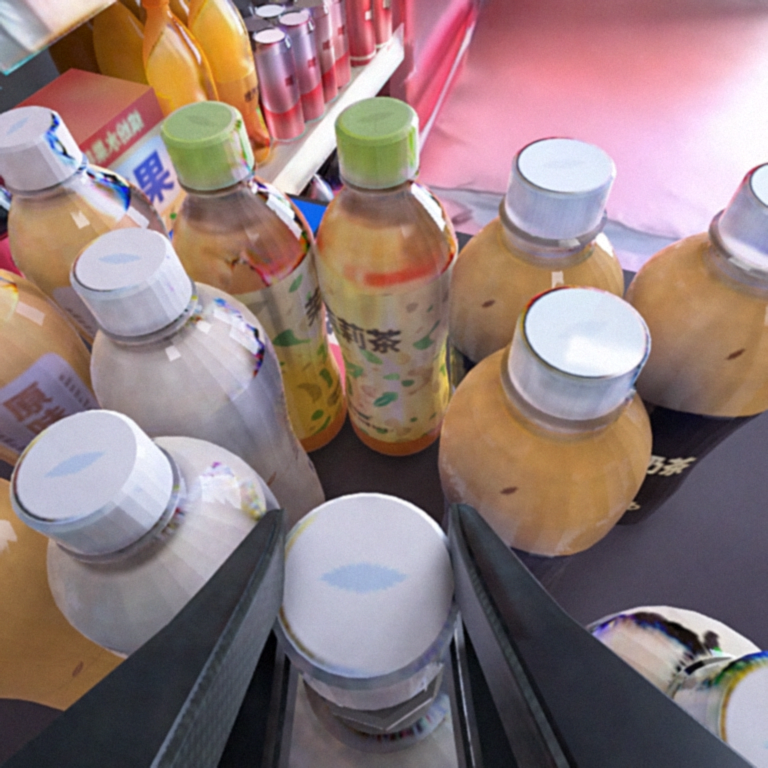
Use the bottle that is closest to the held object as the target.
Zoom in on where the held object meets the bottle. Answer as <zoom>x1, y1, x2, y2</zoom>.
<zoom>210, 388, 590, 768</zoom>
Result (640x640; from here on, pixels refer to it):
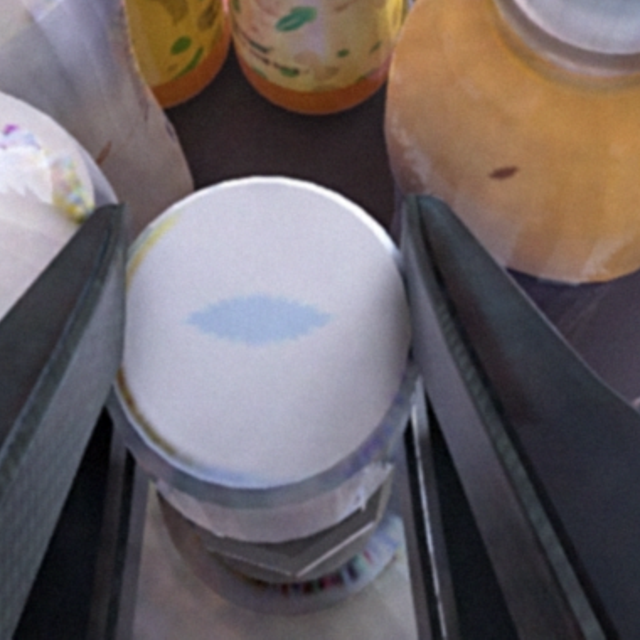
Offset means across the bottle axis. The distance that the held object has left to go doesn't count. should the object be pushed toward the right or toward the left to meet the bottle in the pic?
toward the right
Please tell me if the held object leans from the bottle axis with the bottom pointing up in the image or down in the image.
Down
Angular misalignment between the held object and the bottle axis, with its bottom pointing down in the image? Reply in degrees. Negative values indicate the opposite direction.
+5.1
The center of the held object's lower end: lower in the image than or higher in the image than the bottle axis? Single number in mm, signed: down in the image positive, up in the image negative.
-5
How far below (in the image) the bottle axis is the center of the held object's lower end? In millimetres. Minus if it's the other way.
-5
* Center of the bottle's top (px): (281, 437)
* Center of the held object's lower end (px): (269, 378)
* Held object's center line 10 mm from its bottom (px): (263, 348)
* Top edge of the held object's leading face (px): (272, 242)
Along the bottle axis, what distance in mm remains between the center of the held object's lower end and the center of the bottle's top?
Hard to tell from nearly end-on: probably 4 to 16 mm. A side view would help.
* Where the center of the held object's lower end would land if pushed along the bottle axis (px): (272, 388)
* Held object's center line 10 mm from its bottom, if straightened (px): (265, 357)
